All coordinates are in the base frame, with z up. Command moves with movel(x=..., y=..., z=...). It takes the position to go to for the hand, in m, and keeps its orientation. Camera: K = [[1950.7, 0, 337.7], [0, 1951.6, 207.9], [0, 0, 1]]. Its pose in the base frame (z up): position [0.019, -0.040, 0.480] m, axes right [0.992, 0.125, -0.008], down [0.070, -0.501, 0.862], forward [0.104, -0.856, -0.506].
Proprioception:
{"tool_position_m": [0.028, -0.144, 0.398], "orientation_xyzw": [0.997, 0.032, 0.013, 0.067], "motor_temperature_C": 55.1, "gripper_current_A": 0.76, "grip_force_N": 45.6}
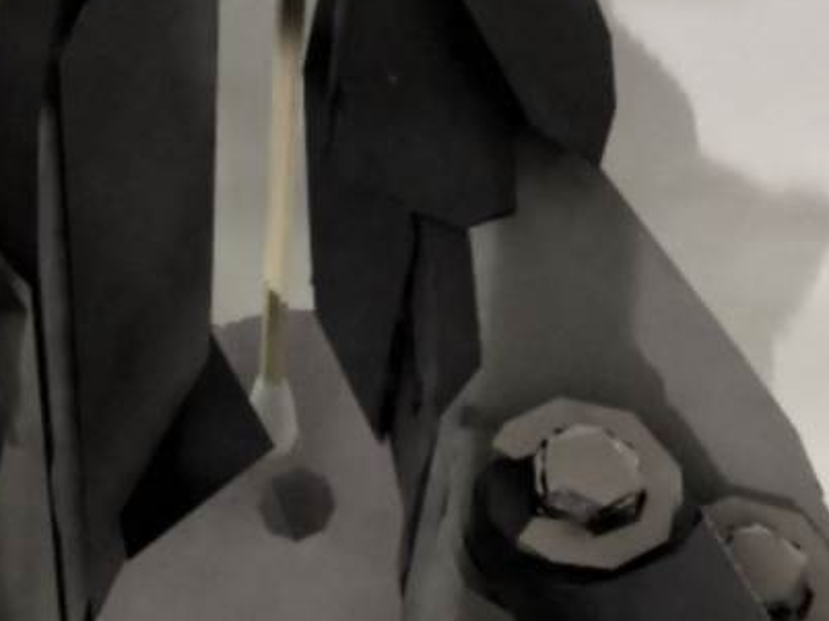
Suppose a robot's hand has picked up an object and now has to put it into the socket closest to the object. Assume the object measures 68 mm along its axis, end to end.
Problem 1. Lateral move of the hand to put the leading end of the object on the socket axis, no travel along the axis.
movel(x=0.030, y=-0.143, z=0.401)
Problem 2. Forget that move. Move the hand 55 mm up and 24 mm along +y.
movel(x=0.028, y=-0.120, z=0.453)
